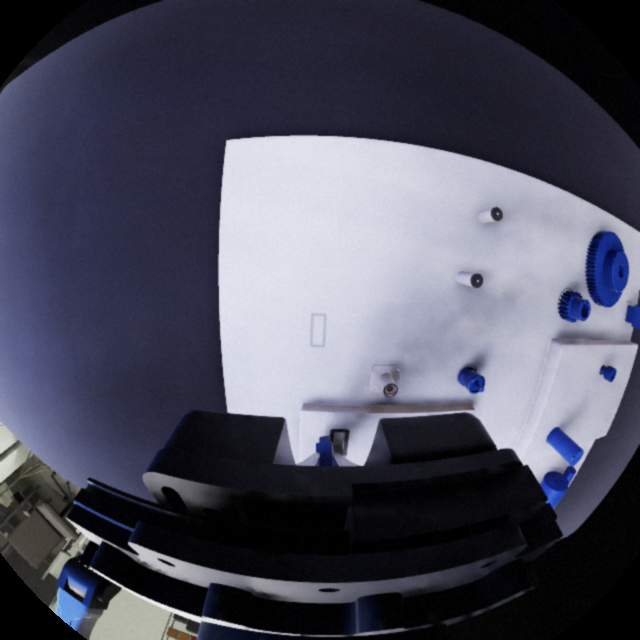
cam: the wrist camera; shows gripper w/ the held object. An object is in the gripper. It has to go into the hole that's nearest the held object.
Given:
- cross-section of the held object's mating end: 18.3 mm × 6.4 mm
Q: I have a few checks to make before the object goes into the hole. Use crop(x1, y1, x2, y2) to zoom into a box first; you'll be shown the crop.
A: crop(280, 380, 380, 480)
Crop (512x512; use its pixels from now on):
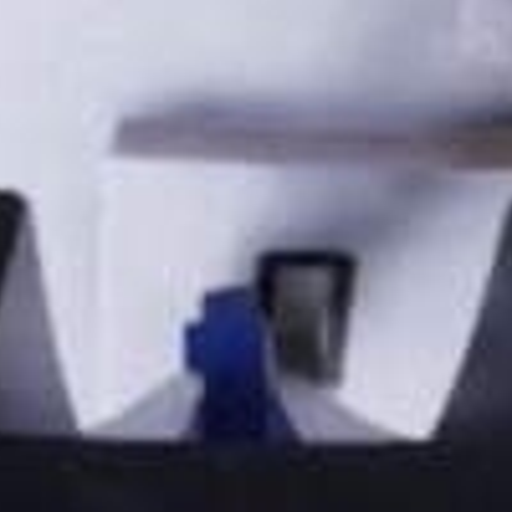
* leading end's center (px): (239, 348)
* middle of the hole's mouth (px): (300, 327)
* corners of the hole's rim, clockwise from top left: (276, 266), (337, 268), (322, 383), (264, 381)
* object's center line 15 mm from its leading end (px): (237, 416)
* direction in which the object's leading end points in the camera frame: [0.04, -0.10, 0.99]
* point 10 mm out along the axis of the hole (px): (302, 378)
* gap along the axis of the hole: 4.7 mm
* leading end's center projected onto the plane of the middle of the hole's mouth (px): (240, 325)
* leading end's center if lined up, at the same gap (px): (301, 350)
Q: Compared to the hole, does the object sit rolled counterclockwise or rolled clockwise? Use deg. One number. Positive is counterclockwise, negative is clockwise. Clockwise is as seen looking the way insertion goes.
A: 12
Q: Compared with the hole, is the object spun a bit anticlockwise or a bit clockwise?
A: anticlockwise
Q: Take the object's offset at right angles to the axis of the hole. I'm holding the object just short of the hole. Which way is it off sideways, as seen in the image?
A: Left.
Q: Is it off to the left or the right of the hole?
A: left
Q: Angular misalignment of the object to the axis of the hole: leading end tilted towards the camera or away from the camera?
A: away
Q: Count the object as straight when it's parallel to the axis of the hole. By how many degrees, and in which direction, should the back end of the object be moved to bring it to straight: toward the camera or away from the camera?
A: 8°, away from the camera
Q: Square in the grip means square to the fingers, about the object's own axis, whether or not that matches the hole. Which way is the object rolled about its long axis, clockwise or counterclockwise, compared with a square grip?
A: counterclockwise
